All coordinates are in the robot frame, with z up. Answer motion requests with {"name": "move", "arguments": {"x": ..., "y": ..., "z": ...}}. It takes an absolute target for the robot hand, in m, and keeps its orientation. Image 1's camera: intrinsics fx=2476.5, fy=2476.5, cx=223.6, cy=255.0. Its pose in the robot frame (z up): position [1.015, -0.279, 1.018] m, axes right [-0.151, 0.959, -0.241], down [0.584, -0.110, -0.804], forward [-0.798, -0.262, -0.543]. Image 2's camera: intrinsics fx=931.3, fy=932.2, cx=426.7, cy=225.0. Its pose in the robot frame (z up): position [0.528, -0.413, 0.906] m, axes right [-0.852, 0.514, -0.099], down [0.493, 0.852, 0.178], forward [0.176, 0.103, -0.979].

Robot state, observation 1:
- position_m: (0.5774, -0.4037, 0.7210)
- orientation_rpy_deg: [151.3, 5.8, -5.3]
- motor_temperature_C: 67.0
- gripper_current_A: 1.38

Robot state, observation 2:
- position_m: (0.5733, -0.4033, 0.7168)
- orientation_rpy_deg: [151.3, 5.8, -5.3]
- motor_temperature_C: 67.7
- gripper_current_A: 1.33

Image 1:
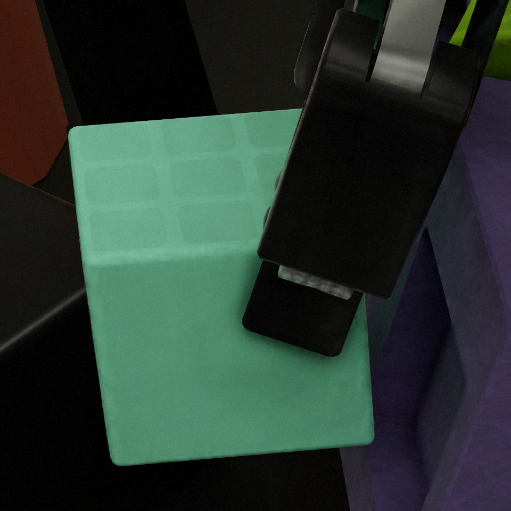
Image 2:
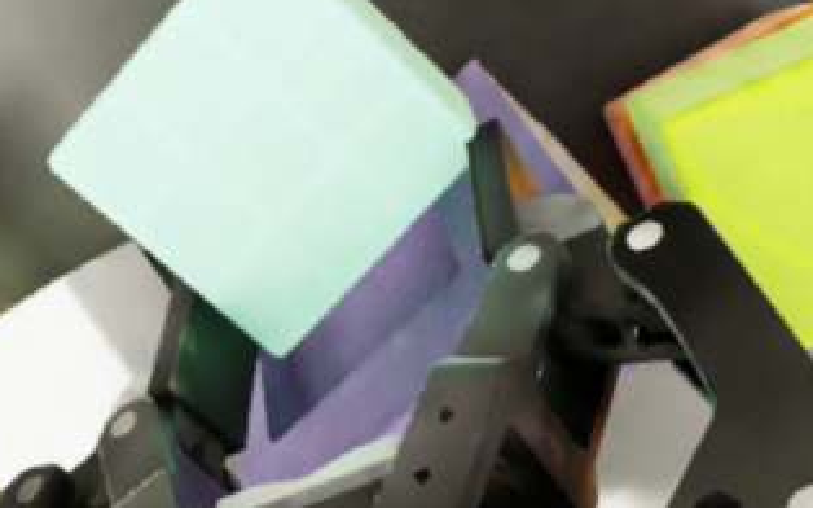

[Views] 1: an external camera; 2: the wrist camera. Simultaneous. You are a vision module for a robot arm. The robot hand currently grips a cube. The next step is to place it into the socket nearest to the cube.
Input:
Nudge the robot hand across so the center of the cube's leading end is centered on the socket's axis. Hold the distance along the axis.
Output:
{"name": "move", "arguments": {"x": 0.5989, "y": -0.4047, "z": 0.7030}}

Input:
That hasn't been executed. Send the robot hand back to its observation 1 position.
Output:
{"name": "move", "arguments": {"x": 0.5774, "y": -0.4037, "z": 0.7210}}

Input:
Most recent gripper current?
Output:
1.33 A

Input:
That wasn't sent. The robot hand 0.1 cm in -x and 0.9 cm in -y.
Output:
{"name": "move", "arguments": {"x": 0.5723, "y": -0.4123, "z": 0.7168}}
